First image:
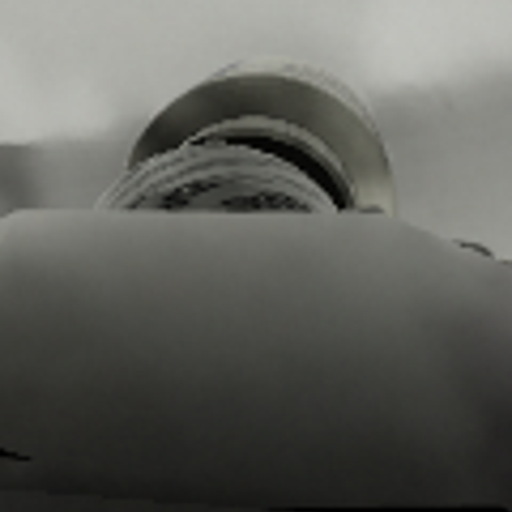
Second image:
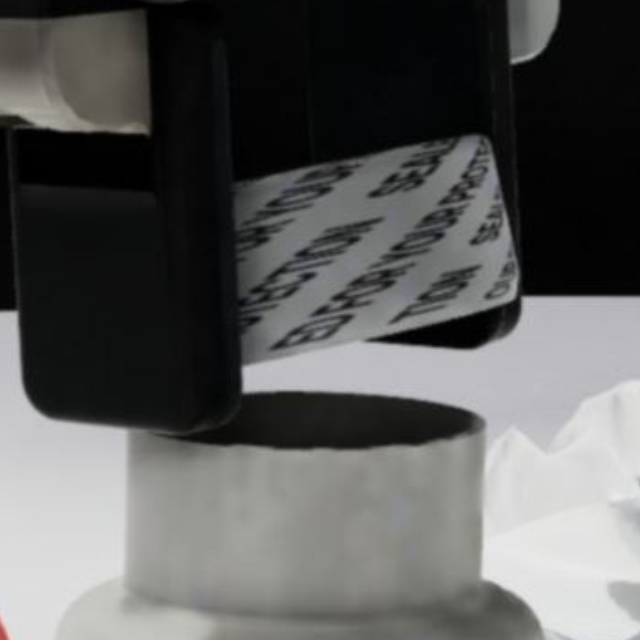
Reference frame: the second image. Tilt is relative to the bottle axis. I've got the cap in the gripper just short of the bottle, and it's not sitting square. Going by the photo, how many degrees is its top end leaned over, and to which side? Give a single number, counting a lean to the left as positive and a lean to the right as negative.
14°
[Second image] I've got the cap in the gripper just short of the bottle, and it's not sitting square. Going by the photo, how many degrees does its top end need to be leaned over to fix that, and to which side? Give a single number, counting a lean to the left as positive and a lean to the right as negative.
-14°
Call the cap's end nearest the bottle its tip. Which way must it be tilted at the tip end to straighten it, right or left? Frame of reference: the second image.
left
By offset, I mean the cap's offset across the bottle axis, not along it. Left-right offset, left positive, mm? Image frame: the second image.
-1.0 mm
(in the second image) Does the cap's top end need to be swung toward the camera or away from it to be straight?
The top end needs to be swung toward the camera.
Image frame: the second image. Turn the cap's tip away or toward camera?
away
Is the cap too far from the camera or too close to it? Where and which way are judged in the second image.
Too far from the camera, by 5.2 mm.
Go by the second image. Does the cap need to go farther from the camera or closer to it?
Closer to the camera, by 5.2 mm.
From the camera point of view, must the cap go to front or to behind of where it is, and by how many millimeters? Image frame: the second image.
To front, 5.2 mm
